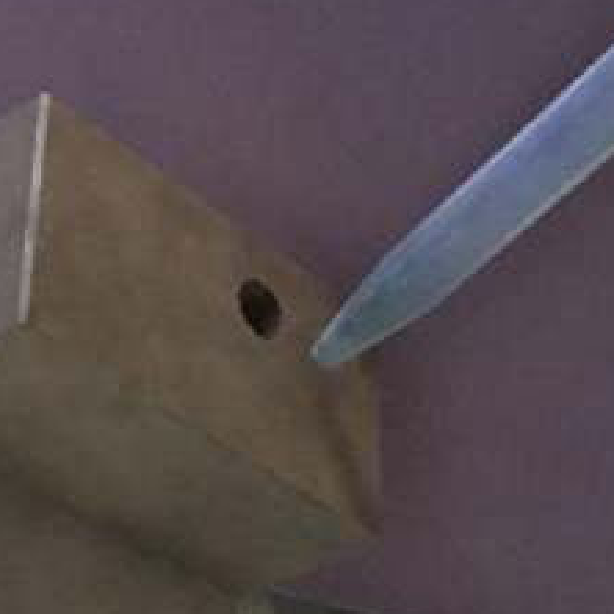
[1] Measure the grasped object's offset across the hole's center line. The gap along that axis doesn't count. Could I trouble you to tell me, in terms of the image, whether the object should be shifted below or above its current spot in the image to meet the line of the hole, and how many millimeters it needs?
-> Above, 7.0 mm
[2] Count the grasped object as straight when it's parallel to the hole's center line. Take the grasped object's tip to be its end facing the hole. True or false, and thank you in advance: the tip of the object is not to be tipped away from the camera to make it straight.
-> True
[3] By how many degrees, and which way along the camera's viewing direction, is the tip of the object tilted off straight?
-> 14° away from the camera
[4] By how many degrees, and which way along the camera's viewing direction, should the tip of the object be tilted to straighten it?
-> 14° toward the camera
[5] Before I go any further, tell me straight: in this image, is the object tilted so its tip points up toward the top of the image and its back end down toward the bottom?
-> No
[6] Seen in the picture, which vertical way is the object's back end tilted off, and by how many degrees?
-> Up, 13°
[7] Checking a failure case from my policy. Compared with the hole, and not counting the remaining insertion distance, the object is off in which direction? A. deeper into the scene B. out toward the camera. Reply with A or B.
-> A
